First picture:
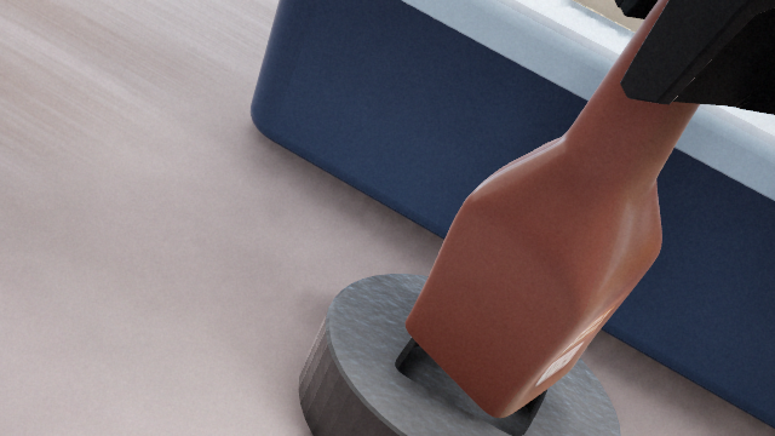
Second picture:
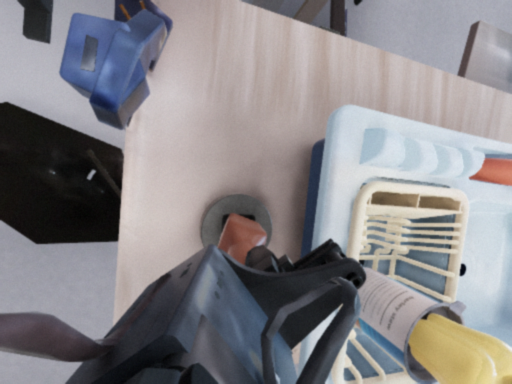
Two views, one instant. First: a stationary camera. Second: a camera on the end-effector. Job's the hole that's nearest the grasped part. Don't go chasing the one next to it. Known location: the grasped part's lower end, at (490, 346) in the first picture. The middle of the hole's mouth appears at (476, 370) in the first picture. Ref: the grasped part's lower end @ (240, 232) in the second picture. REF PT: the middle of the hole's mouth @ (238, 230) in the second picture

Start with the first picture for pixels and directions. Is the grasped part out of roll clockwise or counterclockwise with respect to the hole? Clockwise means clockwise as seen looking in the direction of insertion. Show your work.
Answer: Across its leading end, its midline runs from (441, 298) to (540, 395)
Matched to the hole, that would run from (430, 308) to (550, 384)
So it's rolled about 18° clockwise
So: clockwise

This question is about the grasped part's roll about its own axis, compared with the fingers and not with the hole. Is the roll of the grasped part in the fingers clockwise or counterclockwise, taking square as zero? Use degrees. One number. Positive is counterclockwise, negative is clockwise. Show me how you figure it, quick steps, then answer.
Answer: Across its leading end, its midline runs from (441, 298) to (540, 395)
Square in the fingers, that would run from (471, 292) to (510, 404)
So it's rolled about 33° counterclockwise
So: +33

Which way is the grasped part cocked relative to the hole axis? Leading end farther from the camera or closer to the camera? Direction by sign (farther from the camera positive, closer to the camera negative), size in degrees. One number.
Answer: +13

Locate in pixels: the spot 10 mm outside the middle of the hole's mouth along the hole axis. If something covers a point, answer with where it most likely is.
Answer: (494, 336)

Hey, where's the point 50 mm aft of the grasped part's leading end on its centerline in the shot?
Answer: (589, 191)

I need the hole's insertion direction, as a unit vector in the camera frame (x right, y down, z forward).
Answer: [-0.38, 0.81, 0.45]

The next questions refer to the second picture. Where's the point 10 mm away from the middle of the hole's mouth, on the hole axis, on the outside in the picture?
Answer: (240, 233)

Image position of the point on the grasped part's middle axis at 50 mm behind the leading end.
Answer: (241, 250)

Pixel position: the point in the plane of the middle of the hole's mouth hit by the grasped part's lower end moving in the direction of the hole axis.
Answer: (238, 230)

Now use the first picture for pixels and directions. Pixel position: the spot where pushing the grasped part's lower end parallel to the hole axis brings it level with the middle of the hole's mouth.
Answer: (476, 370)

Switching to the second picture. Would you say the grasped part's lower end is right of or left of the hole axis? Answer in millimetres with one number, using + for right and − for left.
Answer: -0.1

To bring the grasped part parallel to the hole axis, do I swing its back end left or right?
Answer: right
